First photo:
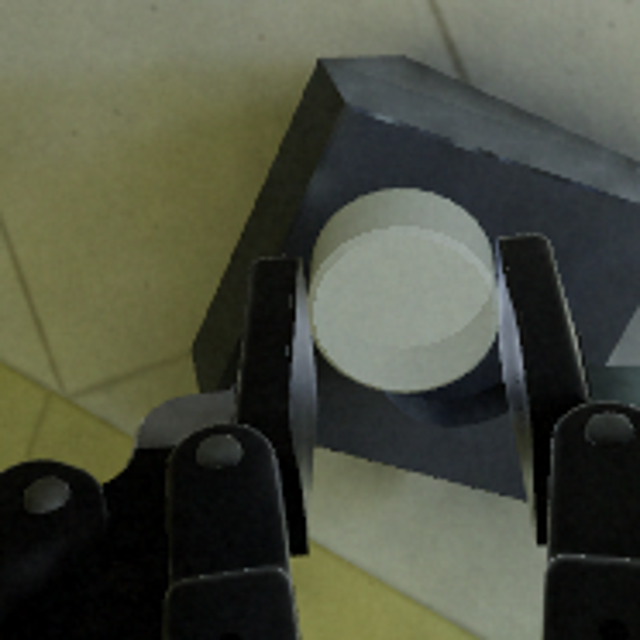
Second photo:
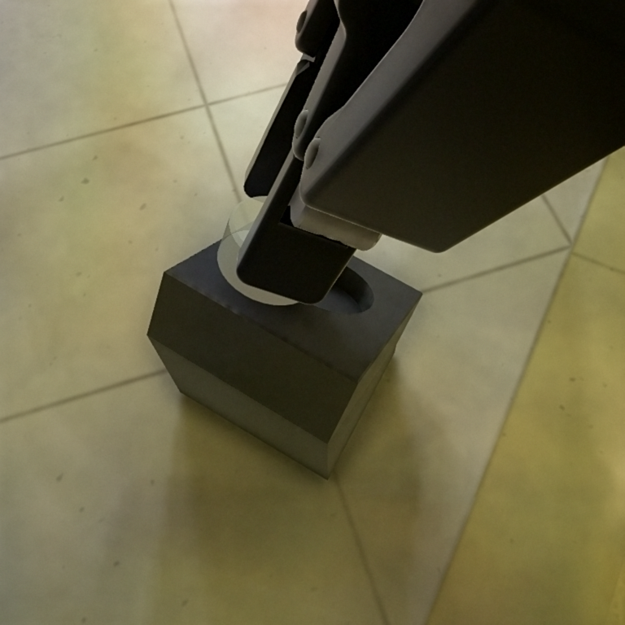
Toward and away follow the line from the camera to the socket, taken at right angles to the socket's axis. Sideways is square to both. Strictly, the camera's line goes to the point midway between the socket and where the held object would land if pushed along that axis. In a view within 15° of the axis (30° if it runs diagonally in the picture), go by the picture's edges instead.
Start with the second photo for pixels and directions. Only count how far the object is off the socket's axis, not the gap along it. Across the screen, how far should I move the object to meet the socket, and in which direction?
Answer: 16.3 mm to the right

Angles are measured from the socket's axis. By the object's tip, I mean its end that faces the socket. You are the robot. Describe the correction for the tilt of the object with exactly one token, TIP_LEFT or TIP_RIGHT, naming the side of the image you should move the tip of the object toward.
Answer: TIP_RIGHT

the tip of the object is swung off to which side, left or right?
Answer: left

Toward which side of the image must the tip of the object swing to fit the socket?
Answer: Right

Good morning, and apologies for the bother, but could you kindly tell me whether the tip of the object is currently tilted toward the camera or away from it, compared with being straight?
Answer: Away

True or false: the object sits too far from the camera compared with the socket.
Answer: False

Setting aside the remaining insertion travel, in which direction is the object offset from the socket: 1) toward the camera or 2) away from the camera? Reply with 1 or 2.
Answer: 1

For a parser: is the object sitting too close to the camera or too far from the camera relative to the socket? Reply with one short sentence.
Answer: It is too close to the camera.
